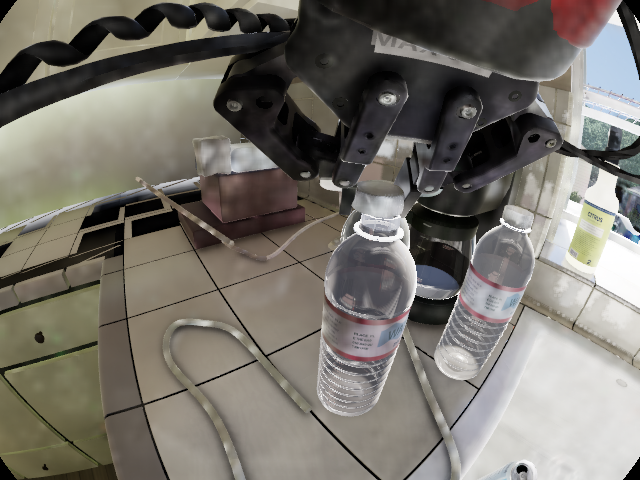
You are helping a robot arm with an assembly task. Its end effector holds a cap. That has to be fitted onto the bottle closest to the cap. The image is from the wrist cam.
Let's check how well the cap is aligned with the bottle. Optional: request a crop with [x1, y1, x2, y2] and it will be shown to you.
[330, 150, 430, 250]
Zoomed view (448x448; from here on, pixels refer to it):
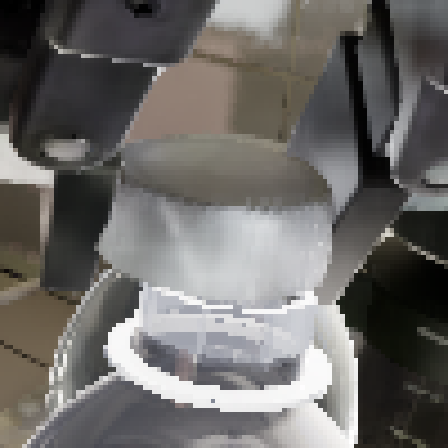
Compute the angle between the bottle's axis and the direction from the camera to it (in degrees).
71.3°
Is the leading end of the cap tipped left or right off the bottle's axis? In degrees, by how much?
left, 0.4°
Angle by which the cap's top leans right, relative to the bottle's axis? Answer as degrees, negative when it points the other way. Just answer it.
+0.4
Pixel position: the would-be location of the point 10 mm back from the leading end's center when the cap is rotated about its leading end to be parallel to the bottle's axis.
(219, 177)
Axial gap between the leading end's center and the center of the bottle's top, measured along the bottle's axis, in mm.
6.2 mm
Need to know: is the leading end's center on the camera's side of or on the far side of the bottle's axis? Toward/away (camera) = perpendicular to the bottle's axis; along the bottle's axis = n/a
camera's side
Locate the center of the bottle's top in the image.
(229, 280)
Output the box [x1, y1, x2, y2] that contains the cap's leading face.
[94, 210, 325, 303]
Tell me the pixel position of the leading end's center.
(210, 252)
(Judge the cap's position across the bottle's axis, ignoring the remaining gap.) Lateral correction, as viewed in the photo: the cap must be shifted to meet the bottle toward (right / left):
Right
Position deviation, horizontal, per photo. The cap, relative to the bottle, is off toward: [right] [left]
Left
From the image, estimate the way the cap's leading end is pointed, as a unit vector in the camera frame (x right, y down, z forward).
[-0.03, 0.86, 0.50]
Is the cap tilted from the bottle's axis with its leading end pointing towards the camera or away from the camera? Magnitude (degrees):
away, 4.4°
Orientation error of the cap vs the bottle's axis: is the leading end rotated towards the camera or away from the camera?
away
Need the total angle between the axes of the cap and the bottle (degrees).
4.5°
